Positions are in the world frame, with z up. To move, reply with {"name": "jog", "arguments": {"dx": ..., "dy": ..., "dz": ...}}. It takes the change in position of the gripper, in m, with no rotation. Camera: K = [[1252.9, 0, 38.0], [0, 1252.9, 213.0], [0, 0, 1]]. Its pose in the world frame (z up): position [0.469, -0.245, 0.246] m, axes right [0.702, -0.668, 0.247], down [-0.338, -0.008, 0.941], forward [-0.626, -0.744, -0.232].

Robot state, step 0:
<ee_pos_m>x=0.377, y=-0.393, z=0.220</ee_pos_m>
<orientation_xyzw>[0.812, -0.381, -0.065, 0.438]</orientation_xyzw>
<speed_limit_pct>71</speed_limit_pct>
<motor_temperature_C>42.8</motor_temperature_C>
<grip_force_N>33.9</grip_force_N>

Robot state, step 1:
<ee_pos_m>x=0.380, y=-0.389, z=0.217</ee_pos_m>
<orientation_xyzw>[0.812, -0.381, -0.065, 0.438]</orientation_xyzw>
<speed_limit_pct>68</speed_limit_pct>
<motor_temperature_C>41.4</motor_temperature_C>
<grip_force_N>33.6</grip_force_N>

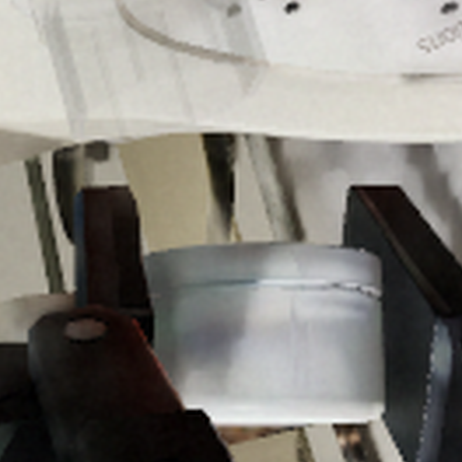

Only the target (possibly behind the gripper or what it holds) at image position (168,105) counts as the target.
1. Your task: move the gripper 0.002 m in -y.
{"name": "jog", "arguments": {"dx": 0.000, "dy": -0.002, "dz": 0.000}}
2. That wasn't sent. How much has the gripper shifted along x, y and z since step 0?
x=0.003, y=0.004, z=-0.003
